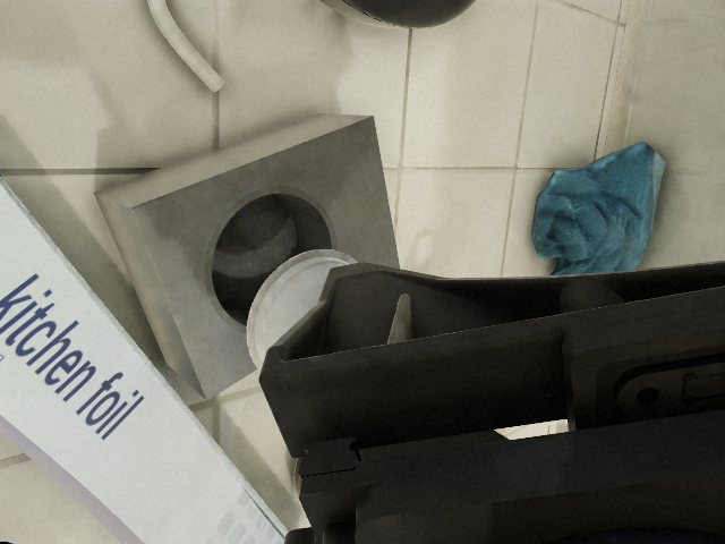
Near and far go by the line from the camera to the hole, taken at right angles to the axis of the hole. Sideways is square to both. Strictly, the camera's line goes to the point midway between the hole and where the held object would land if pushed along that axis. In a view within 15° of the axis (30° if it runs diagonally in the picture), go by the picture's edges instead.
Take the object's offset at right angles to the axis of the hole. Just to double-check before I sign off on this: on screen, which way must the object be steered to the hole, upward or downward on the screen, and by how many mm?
Upward, 13 mm
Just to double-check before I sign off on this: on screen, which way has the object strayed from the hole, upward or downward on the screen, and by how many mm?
Downward, 13 mm
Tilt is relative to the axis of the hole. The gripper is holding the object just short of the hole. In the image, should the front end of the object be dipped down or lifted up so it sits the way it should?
down
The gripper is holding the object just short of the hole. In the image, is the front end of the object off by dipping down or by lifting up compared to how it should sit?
up
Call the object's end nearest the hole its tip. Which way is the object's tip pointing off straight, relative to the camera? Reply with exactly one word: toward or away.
away
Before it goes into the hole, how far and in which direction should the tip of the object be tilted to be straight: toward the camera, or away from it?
4° toward the camera
